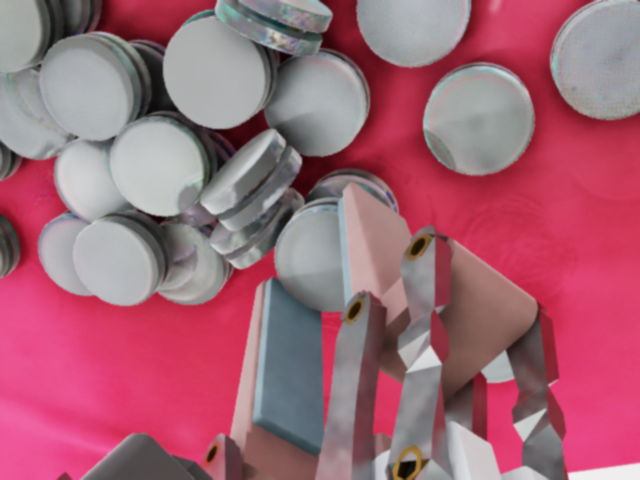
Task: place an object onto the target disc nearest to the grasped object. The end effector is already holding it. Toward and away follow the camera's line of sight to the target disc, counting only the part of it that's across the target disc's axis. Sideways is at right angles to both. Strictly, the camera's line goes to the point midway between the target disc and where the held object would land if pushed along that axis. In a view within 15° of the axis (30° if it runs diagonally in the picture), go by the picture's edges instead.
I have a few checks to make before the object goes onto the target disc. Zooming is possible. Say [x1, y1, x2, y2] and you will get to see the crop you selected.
[290, 140, 480, 330]
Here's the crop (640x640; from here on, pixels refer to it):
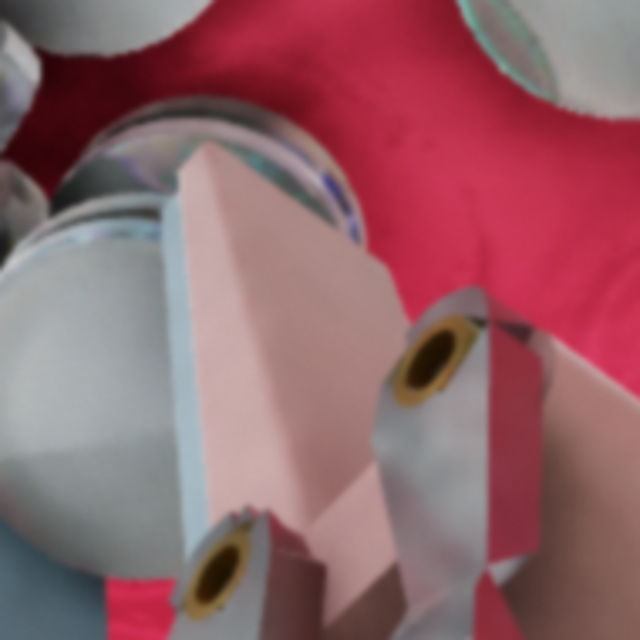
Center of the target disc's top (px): (187, 290)
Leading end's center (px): (152, 361)
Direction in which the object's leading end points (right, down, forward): [0.18, -0.35, 0.92]
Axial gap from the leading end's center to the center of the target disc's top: 1.8 cm
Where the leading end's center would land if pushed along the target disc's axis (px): (188, 288)
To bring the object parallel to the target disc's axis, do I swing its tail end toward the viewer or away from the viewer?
Away
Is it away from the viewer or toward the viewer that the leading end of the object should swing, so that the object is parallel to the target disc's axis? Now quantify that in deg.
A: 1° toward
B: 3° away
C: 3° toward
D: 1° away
C
